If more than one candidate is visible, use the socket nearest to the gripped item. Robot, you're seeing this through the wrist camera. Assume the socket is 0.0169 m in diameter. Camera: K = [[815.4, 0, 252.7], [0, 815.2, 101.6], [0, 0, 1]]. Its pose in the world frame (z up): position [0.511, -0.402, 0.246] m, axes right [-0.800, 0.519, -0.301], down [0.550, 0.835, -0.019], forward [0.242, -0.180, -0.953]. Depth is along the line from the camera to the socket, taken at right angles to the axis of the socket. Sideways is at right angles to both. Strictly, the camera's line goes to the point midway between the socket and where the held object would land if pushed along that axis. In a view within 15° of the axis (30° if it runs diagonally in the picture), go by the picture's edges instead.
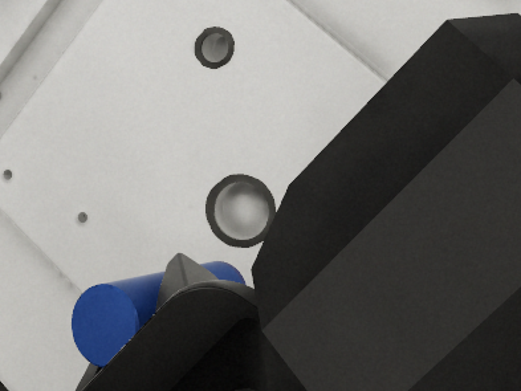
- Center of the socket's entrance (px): (240, 210)
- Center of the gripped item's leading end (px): (219, 293)
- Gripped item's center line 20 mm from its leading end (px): (179, 304)
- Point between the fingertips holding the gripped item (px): (163, 302)
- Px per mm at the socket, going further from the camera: 3.2
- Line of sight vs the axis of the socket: 19°
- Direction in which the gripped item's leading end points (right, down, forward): [0.43, 0.08, 0.90]
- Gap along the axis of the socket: 36.3 mm
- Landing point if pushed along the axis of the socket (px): (261, 268)
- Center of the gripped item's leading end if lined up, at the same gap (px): (195, 226)
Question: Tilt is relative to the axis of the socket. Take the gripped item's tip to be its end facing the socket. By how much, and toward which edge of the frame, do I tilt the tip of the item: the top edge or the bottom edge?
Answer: 7° toward the top edge
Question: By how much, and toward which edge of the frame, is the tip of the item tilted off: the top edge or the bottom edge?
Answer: 7° toward the bottom edge
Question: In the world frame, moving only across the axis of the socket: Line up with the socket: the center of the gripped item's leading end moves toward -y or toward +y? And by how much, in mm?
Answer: 17.3 mm -y
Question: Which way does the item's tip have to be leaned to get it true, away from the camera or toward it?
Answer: Away
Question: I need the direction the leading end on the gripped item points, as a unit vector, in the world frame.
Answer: [-0.08, 0.13, -0.99]
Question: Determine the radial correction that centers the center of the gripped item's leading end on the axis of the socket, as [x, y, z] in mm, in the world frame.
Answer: [-3.6, -17.3, 0.0]
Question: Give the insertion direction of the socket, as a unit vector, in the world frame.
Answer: [0.00, 0.00, -1.00]
